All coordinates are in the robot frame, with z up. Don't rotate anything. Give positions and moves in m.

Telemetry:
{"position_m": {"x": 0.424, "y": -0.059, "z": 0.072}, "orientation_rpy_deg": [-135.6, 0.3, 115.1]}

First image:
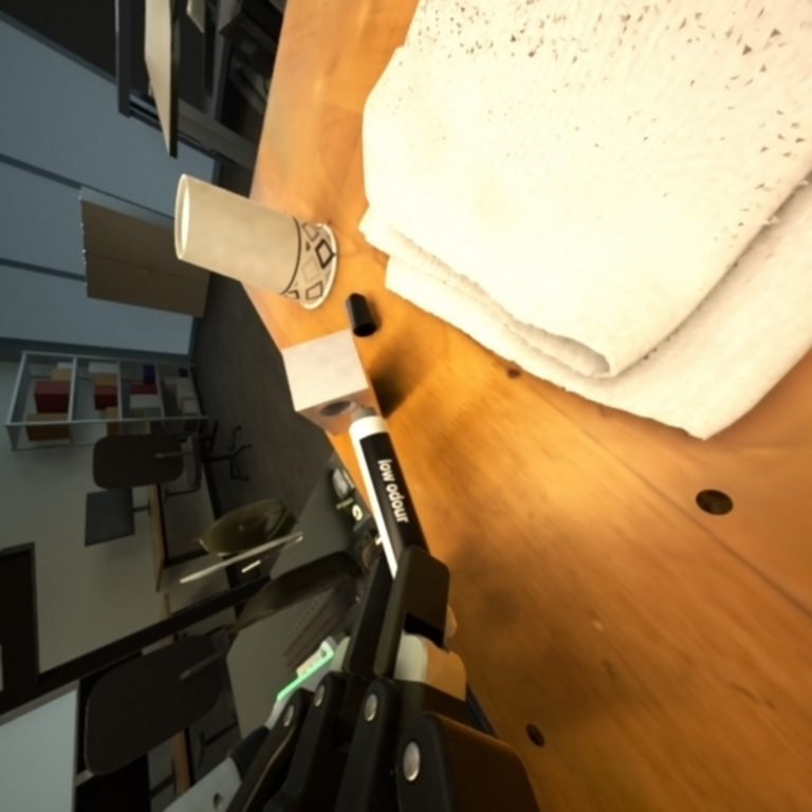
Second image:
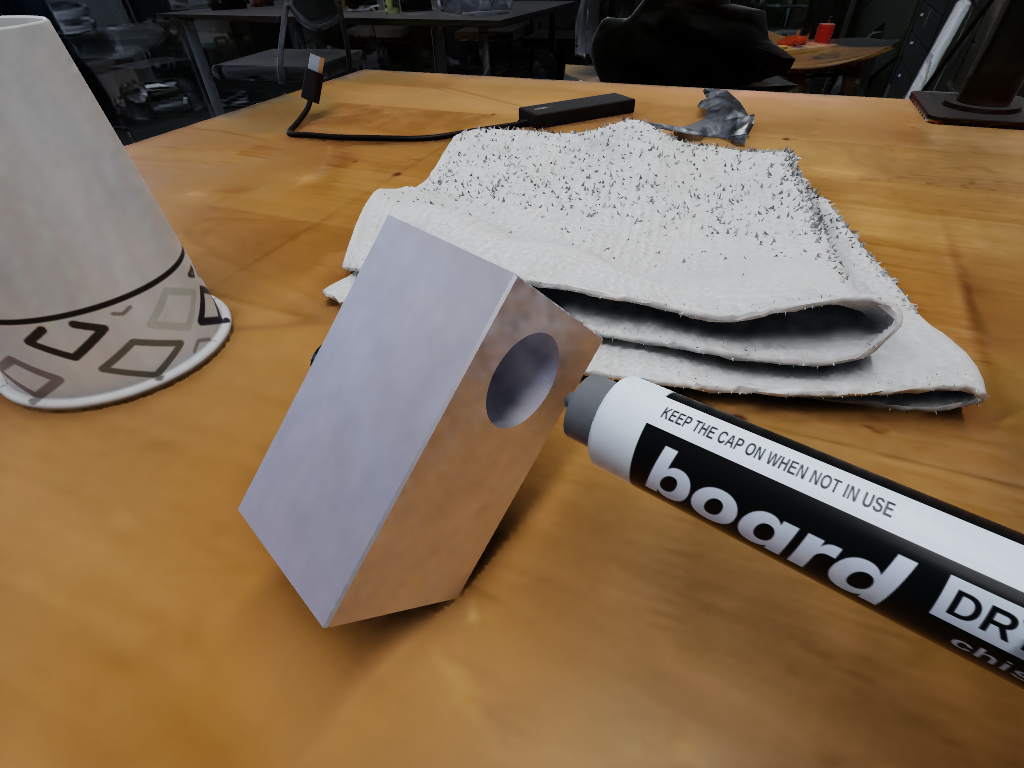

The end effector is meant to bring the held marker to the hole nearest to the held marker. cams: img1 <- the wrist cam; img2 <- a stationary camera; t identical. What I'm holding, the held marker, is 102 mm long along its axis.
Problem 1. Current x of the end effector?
0.424 m
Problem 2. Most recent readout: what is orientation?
[-135.6, 0.3, 115.1]
